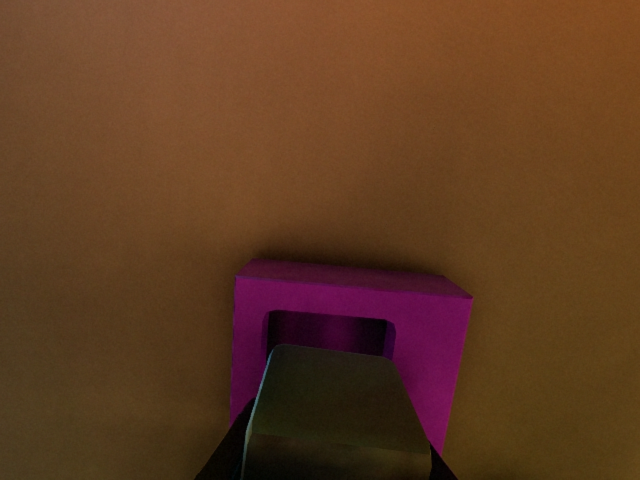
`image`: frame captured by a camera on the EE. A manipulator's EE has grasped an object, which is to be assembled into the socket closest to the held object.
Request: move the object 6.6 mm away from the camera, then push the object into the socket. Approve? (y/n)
No. That move goes the wrong way. Roll the object 3.1° counterclockwise, as seen from its back end. Shift the object 6.6 mm towards the camera. Then slide it straight in.
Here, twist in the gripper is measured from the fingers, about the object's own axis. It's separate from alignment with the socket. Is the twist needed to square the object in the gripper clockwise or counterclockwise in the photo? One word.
counterclockwise
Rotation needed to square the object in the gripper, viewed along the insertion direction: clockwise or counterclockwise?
Counterclockwise
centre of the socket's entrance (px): (324,374)
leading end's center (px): (325,399)
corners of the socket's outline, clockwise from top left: (263,308), (398,320), (380,435), (256,425)
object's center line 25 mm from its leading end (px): (327,475)
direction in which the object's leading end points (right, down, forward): [0.00, -0.17, 0.98]
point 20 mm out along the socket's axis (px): (324,423)
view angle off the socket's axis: 36.5°
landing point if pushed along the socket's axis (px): (325,391)
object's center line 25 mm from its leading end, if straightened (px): (326,475)
